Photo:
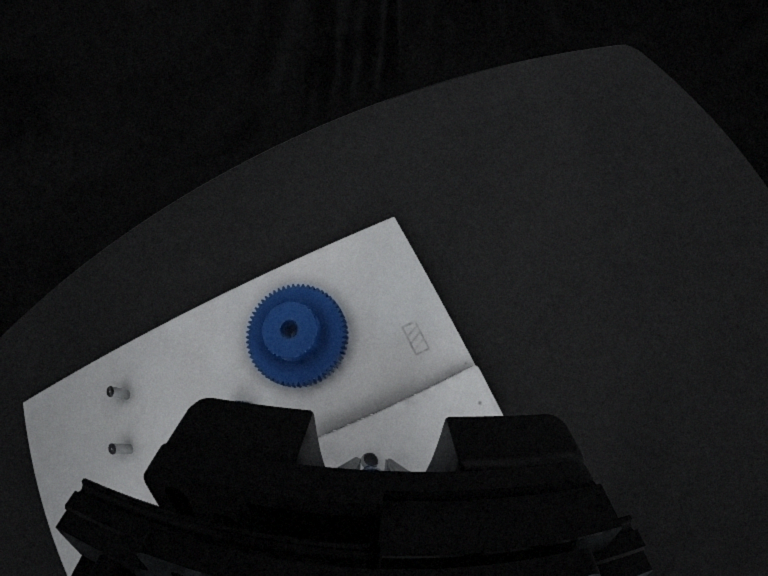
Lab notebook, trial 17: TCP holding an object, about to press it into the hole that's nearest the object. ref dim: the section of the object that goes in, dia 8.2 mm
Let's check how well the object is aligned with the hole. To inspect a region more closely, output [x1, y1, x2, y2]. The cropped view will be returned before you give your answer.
[330, 420, 430, 520]
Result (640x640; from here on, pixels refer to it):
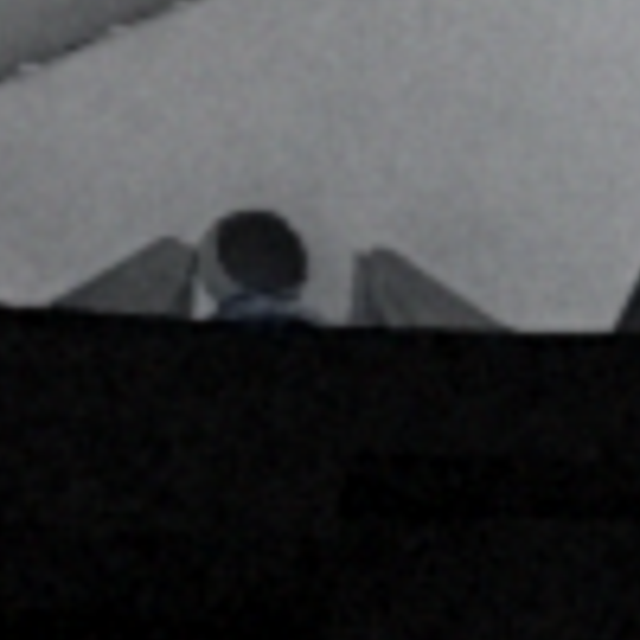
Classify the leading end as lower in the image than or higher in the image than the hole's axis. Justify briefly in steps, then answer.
Leading end at (257, 337), hole at (251, 263)
Gap along the axis ≈ 9.5 mm
Pushed straight in, it lands at (267, 320)
Its miss has a component of 57.1 px toward the bottom of the picture
Scale that way ≈ 11.53 px/mm
Offset = 57.1 / 11.53 = 5.0 mm
Answer: lower
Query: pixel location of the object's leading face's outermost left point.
(204, 336)
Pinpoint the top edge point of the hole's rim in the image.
(251, 210)
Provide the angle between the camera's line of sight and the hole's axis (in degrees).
9 deg
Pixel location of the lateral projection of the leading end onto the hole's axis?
(239, 276)
